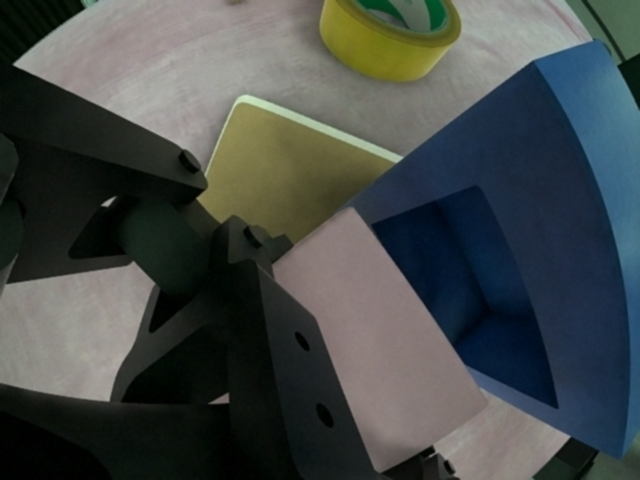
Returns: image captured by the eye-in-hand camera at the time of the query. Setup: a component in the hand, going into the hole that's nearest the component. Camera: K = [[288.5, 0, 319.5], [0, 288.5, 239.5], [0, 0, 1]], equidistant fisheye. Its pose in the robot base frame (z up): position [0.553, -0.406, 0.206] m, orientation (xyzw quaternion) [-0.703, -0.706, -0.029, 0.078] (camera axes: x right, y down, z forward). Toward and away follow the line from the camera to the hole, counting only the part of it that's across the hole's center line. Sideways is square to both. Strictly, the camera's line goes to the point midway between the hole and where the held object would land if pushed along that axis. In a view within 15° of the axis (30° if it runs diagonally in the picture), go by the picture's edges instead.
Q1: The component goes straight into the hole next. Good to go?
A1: No. Swing the component's back end 14.0 deg toward the camera, pivoting on its leading end. Shift the component 1.54 cm down in the image and 0.33 cm toward the camera. Then guide it straight in.
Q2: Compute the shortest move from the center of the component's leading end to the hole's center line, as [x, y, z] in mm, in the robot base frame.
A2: [10.7, 6.8, 9.4]
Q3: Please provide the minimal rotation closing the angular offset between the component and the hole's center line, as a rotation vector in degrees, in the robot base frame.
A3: [-11, -7, -5]
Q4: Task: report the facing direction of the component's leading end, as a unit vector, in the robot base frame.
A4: [-0.60, 0.77, 0.22]
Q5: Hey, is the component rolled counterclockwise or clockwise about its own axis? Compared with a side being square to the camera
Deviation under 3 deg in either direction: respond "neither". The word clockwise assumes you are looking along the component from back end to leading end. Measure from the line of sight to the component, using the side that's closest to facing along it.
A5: Clockwise
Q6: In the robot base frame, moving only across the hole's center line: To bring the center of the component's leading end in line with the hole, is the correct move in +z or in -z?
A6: +z
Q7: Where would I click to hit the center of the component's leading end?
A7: [403, 291]
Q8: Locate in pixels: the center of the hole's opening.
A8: [457, 305]
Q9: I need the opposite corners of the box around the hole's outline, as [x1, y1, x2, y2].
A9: [370, 183, 559, 410]
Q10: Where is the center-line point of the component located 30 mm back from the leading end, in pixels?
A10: [332, 342]
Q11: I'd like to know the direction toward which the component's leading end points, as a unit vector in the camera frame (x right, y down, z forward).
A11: [0.79, -0.61, -0.06]
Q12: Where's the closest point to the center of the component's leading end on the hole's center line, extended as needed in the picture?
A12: [433, 325]
